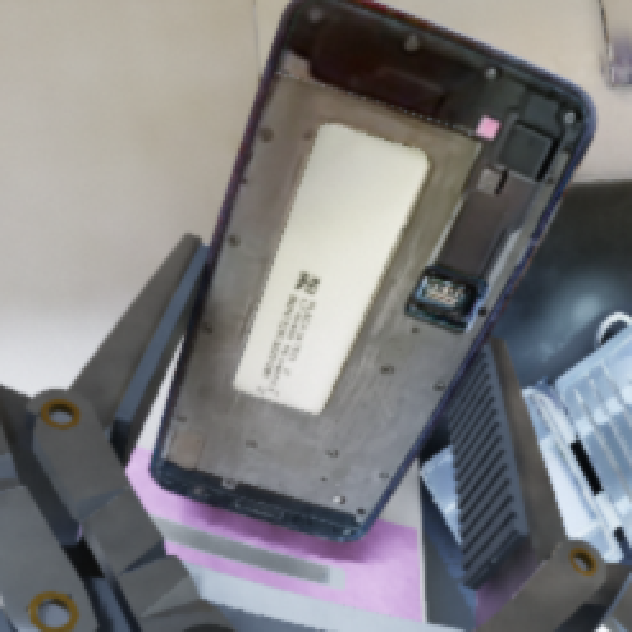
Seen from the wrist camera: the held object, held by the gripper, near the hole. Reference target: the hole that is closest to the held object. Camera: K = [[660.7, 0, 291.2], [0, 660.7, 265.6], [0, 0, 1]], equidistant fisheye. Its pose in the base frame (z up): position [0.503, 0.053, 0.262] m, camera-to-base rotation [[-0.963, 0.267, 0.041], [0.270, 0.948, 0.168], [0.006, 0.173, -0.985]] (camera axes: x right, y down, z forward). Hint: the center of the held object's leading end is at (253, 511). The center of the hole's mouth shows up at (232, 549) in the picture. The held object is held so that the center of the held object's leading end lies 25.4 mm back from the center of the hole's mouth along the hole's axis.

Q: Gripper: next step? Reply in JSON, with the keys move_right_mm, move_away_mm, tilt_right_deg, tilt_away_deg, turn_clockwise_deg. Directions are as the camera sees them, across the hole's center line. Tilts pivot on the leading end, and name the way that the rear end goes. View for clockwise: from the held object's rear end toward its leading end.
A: {"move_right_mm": -1.0, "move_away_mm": 1.9, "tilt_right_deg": 0, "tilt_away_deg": 1, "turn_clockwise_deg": -1}
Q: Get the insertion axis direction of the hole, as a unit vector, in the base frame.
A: [0.54, 0.78, -0.32]
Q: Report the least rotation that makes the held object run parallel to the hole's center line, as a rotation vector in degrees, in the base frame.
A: [0, -1, -1]
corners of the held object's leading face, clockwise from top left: (161, 472), (347, 529), (346, 546), (155, 489)
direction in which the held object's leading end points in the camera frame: [-0.31, 0.83, 0.47]
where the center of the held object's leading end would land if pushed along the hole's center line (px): (232, 554)
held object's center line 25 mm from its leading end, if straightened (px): (277, 460)
